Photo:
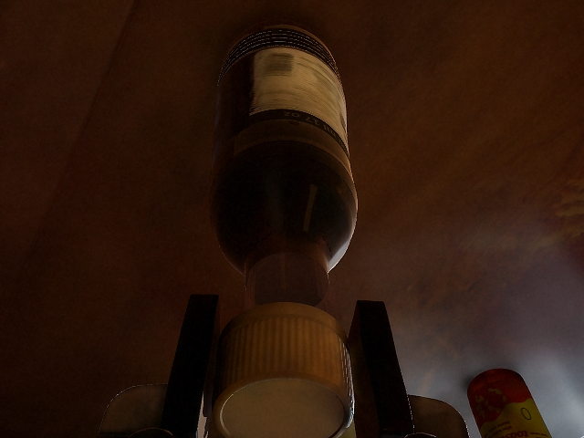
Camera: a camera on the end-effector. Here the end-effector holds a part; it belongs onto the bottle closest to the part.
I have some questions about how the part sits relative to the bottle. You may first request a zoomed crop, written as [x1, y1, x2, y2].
[170, 198, 410, 438]
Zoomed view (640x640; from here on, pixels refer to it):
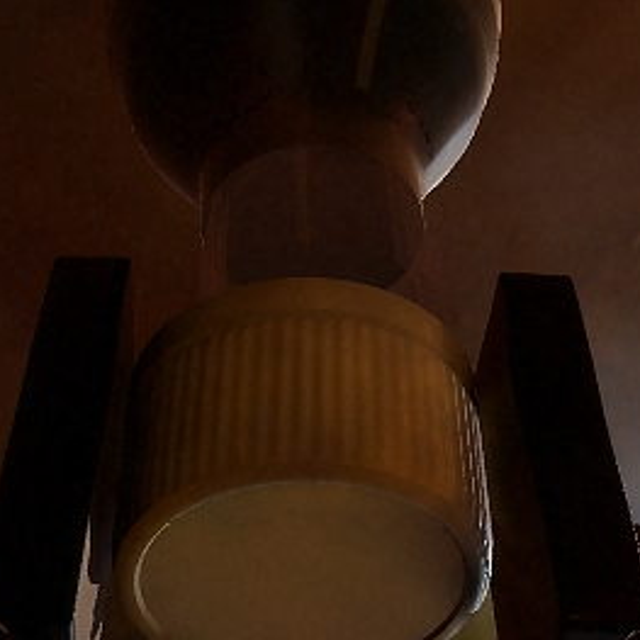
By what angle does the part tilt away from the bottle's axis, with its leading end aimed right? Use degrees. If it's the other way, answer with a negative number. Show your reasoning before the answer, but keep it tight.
Leading end at [302, 401]
20 mm back along its center line: [303, 591]
If it were straight, that would be at [309, 588]
The difference has a component of 5.6 px left
At about 12.0 px/mm, that's 5.6 / 12.0 = 0.5 mm
Its tail end leans asin(0.5 / 20) = 1° that way, so its leading end points right
Answer: 1
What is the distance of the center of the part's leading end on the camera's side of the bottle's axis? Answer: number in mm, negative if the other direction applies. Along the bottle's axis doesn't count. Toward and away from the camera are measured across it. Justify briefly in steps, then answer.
Leading end at [302, 401], bottle at [326, 340]
Gap along the axis ≈ 10.6 mm
Pushed straight on, it lands at [299, 320]
Its miss has a component of 21.9 px closer to the camera
Scale that way ≈ 6.88 px/mm
Offset = 21.9 / 6.88 = 3.2 mm
Answer: 3.2
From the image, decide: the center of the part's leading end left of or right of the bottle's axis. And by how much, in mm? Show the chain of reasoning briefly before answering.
Leading end at [302, 401], bottle at [326, 340]
Gap along the axis ≈ 10.6 mm
Pushed straight on, it lands at [299, 320]
Its miss has a component of 25.8 px left
Scale that way ≈ 9.73 px/mm
Offset = 25.8 / 9.73 = 2.7 mm
Answer: 2.7 mm left
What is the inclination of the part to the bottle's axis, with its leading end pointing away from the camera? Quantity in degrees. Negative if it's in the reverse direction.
-1
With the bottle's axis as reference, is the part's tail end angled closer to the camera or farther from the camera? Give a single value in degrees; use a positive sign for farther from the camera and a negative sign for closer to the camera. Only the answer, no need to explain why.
1
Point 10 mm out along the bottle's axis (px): [330, 416]
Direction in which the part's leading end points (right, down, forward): [-0.02, -0.58, 0.81]
